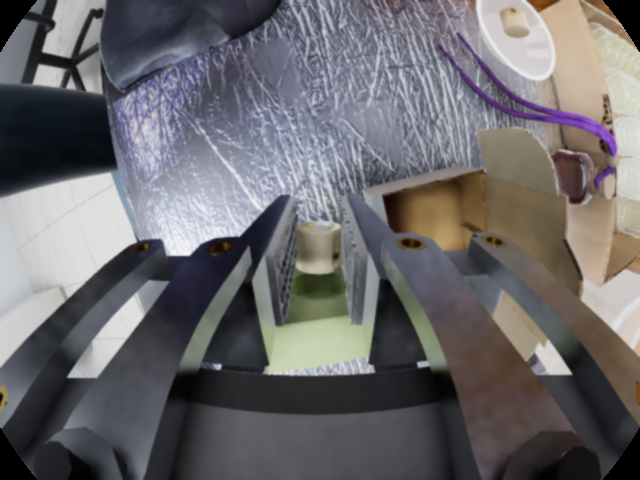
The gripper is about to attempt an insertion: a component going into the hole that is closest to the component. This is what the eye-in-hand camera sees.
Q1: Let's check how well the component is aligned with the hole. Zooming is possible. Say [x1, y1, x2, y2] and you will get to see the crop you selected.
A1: [240, 180, 370, 310]
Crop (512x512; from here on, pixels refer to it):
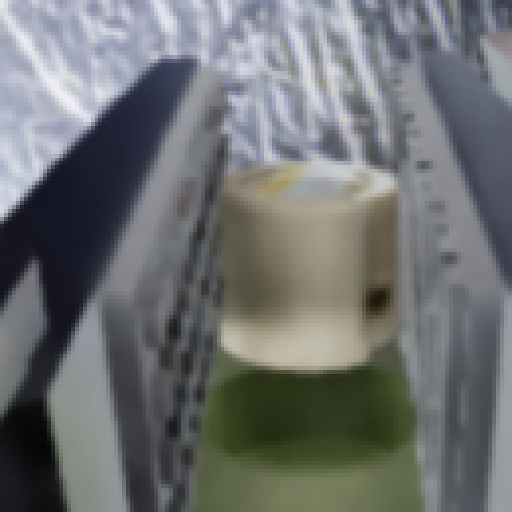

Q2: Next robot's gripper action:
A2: Move the component 5.6 mm to the near side. Then slide it straight in.
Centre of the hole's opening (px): (311, 410)
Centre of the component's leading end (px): (309, 337)
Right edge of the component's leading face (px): (402, 336)
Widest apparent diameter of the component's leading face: 184 px
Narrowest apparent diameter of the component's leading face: 71 px
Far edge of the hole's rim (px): (310, 360)
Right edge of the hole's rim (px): (427, 405)
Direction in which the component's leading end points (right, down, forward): [0.00, 0.96, 0.29]
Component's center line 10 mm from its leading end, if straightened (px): (306, 245)
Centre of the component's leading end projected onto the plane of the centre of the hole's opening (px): (311, 385)
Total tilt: 2.0°
